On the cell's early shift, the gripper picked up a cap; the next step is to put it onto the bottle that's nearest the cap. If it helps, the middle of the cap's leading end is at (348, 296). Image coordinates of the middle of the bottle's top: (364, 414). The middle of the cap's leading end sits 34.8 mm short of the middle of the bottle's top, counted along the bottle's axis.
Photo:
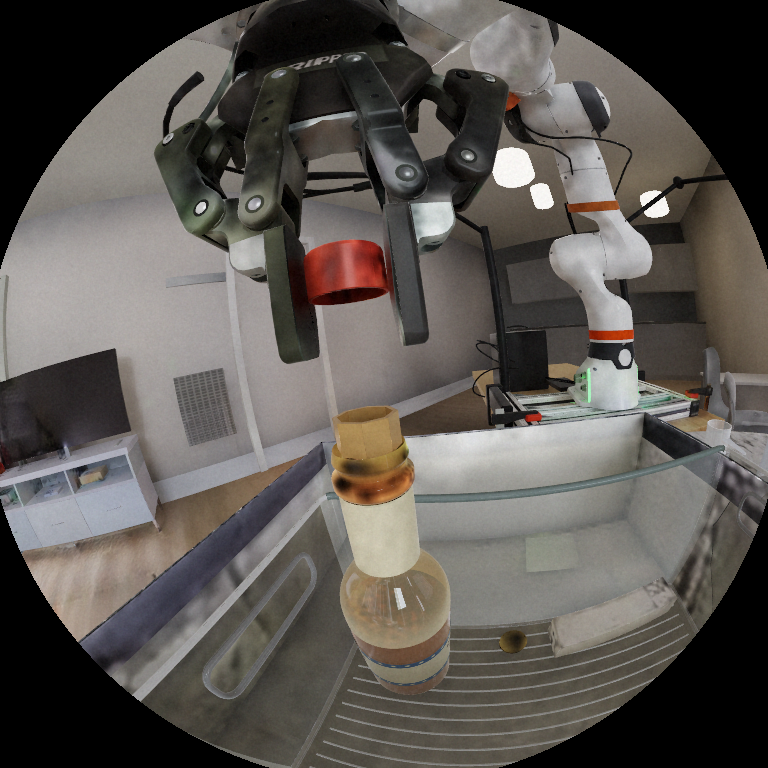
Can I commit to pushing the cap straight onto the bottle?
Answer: No. Move the cap 3.6 mm closer to the camera. Then guide it straight on.
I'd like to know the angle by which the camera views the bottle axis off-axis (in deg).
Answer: 76°
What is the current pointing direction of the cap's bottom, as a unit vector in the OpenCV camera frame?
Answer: [0.13, 0.98, 0.15]
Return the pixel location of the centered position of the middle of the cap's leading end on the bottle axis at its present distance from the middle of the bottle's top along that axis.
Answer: (347, 295)
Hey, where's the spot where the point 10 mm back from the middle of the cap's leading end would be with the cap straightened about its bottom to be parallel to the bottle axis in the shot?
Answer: (344, 265)
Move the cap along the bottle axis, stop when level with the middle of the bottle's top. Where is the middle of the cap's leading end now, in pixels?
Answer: (365, 410)
